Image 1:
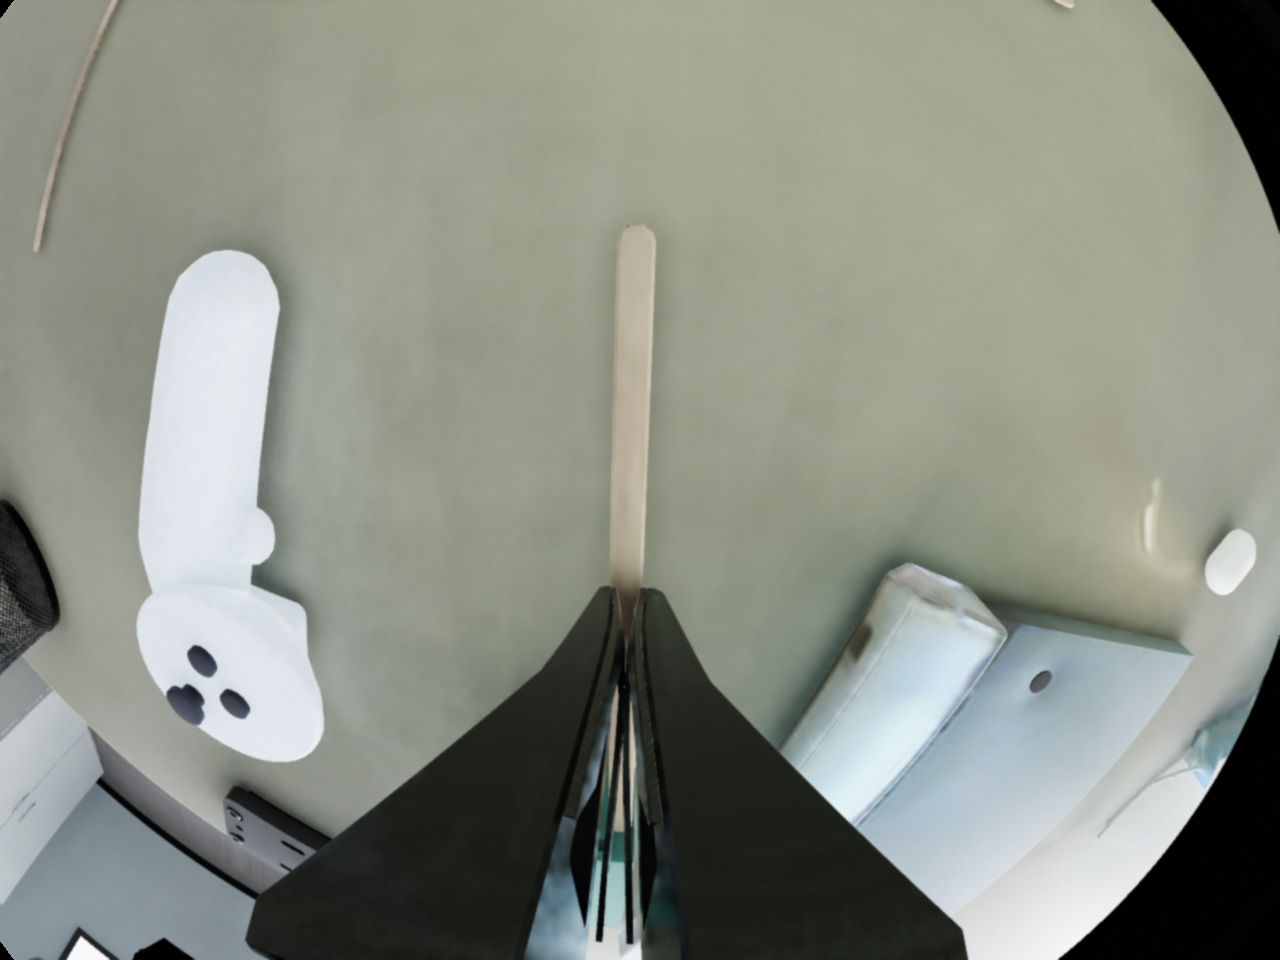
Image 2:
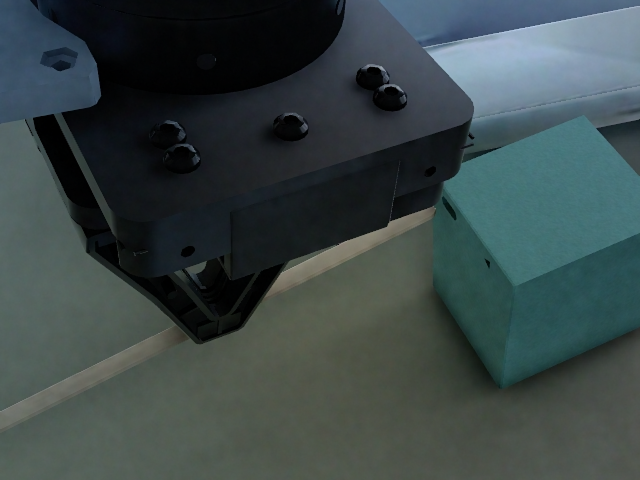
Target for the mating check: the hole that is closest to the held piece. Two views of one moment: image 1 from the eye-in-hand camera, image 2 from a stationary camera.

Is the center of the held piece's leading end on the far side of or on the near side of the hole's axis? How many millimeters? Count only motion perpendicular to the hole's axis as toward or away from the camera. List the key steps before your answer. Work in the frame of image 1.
Image 1: leading end at (620, 830), hole at (599, 845)
Image 2: leading end at (434, 207), hole at (449, 208)
Let g be the gap along the axis, d the offset away from image 1's camera, and s the offset to the right in image 1
s ≈ 4.9 mm
In image 1 it looks 4.6 mm out along the axis: 0.52 g + 0.86 d - 0.03 s = 4.6
In image 2 it looks 3.7 mm out along the axis: 0.95 g + 0.27 d + 0.17 s = 3.7
Solving: g = 1.7 mm, d = 4.5 mm
Answer: 4.5 mm to the far side

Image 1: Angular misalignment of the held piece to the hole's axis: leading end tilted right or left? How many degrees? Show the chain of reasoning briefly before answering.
Leading end at (620, 830)
50 mm back along its center line: (623, 697)
If it were straight, that would be at (639, 703)
The difference has a component of 17.2 px left
At about 4.83 px/mm, that's 17.2 / 4.83 = 3.6 mm
Its rear end leans asin(3.6 / 50) = 4° that way, so its leading end points right
Answer: 4° right

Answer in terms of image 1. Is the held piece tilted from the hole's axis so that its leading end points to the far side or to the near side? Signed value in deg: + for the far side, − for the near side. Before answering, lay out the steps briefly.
Leading end at (620, 830)
50 mm back along its center line: (623, 697)
If it were straight, that would be at (639, 703)
The difference has a component of 3.6 px to the far side
At about 3.23 px/mm, that's 3.6 / 3.23 = 1.1 mm
Its rear end leans asin(1.1 / 50) = 1° that way, so its leading end points to the near side
Answer: -1

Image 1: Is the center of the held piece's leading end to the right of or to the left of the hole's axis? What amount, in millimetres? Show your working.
Leading end at (620, 830), hole at (599, 845)
Gap along the axis ≈ 1.7 mm
Pushed straight in, it lands at (619, 833)
Its miss has a component of 18.6 px right
Scale that way ≈ 3.8 px/mm
Offset = 18.6 / 3.8 = 4.9 mm
Answer: 4.9 mm right
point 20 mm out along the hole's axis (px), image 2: (383, 234)
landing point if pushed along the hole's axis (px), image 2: (440, 205)
